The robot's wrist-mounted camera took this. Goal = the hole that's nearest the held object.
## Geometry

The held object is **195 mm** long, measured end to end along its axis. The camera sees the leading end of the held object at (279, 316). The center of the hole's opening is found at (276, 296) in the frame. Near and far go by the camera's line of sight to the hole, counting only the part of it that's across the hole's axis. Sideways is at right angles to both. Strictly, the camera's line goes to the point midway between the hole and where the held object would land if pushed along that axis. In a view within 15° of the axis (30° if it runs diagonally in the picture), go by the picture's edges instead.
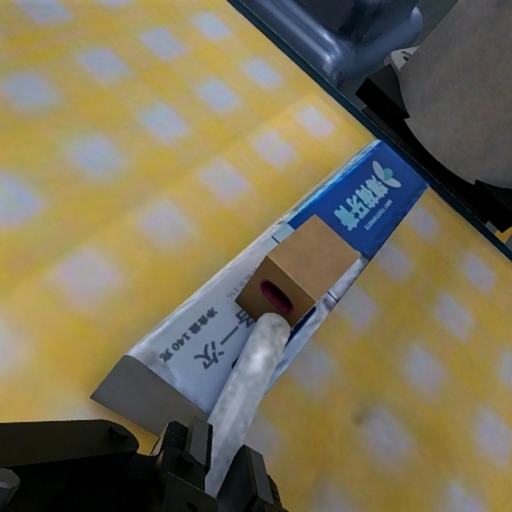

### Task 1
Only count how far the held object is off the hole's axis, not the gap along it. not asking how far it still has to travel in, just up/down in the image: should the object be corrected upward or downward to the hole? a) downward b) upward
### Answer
b
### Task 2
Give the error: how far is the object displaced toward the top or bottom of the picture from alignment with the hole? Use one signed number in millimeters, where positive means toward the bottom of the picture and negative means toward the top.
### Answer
+6.6 mm
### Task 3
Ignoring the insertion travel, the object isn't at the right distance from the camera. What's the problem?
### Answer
It's too far from the camera.
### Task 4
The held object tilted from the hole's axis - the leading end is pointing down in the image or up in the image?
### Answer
Up
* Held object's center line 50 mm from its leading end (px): (224, 423)
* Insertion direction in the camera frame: [0.59, -0.48, 0.65]
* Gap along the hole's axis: 0.0019 m
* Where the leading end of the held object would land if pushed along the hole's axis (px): (282, 313)
